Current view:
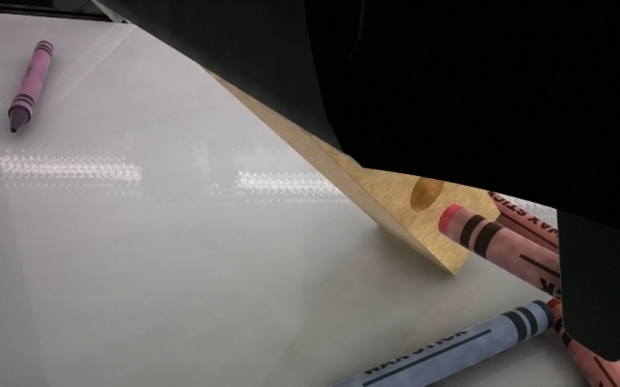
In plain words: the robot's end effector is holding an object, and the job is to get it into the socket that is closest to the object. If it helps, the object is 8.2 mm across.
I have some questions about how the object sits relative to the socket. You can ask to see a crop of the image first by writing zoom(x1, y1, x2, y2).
zoom(350, 120, 560, 330)
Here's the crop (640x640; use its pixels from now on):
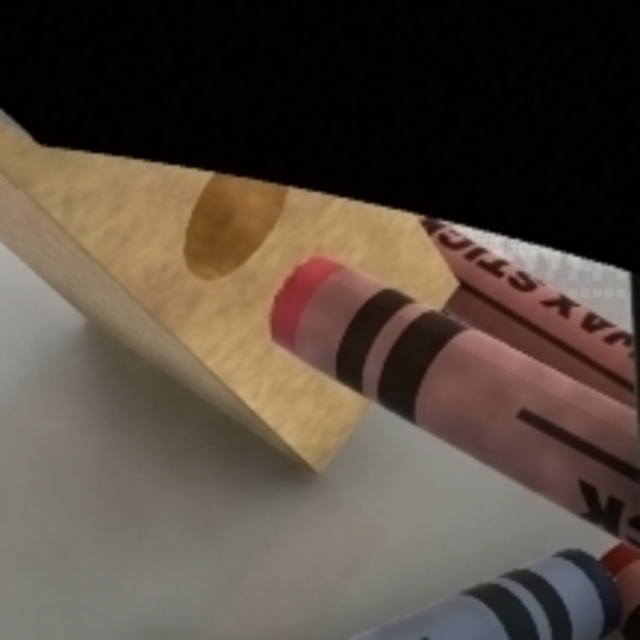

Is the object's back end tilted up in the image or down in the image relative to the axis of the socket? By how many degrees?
Up, 3°

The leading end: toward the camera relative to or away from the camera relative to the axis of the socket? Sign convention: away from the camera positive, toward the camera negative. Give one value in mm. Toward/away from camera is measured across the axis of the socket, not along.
2.8

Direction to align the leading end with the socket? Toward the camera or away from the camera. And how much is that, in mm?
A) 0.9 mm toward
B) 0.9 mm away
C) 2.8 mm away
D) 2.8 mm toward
D

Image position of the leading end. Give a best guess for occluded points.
(298, 299)

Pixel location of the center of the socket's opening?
(238, 210)

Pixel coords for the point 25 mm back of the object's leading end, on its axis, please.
(585, 452)

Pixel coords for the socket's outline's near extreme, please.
(203, 188)

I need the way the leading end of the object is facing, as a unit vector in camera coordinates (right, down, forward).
[-0.64, -0.40, 0.65]

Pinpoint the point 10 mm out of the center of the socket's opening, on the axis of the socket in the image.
(339, 268)

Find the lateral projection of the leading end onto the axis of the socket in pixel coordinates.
(308, 251)

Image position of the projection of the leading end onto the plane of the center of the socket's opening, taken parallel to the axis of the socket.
(230, 257)

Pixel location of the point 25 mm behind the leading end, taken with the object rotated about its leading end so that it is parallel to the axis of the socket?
(578, 470)

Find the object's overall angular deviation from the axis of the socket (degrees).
3°
